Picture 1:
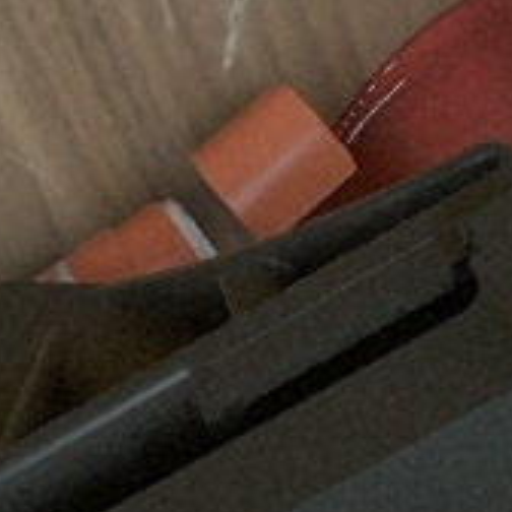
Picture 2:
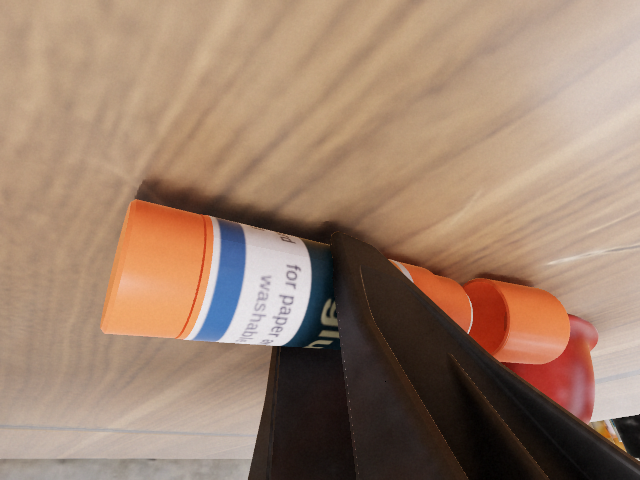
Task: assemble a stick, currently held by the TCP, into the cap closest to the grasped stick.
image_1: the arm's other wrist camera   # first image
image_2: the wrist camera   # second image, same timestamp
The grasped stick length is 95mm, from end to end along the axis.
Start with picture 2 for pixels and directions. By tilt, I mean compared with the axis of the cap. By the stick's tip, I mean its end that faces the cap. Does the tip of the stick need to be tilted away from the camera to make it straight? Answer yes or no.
no

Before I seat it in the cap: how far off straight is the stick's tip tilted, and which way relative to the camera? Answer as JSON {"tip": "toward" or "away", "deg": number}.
{"tip": "away", "deg": 11}

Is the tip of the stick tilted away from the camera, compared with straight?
Yes

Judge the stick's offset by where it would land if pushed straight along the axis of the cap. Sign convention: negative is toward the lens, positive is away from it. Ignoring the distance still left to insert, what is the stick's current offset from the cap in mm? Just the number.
2.7

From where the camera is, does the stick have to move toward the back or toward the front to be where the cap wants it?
front
